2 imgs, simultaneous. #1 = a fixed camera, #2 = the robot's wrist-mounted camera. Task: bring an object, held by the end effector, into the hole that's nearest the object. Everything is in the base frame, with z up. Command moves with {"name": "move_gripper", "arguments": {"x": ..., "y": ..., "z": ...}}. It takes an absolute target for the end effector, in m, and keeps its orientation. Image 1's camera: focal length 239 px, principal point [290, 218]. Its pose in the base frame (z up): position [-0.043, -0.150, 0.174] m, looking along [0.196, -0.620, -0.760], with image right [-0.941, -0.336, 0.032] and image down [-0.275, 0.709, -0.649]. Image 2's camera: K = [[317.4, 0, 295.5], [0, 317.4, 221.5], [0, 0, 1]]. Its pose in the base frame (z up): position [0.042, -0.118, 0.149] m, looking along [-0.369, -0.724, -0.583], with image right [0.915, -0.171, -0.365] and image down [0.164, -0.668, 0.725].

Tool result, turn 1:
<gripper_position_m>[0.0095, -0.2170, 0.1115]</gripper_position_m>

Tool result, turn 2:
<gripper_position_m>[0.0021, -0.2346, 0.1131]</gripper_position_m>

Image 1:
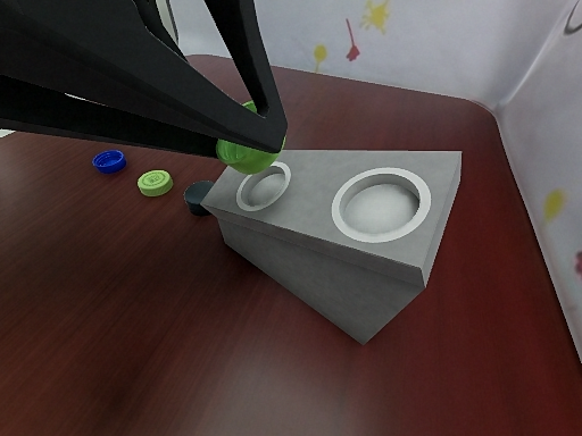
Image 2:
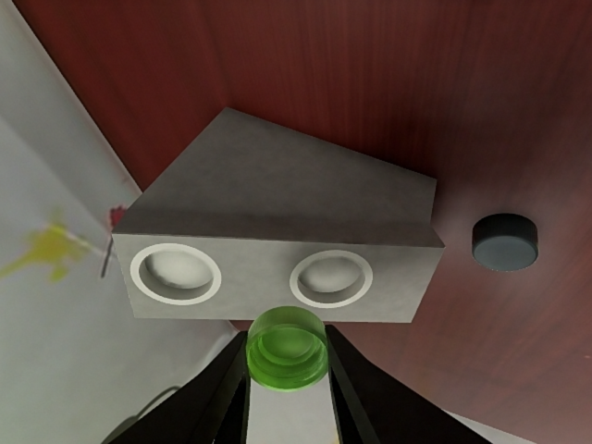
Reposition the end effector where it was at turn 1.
{"name": "move_gripper", "arguments": {"x": 0.0095, "y": -0.2170, "z": 0.1115}}
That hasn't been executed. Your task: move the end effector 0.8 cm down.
{"name": "move_gripper", "arguments": {"x": 0.0021, "y": -0.2346, "z": 0.1051}}
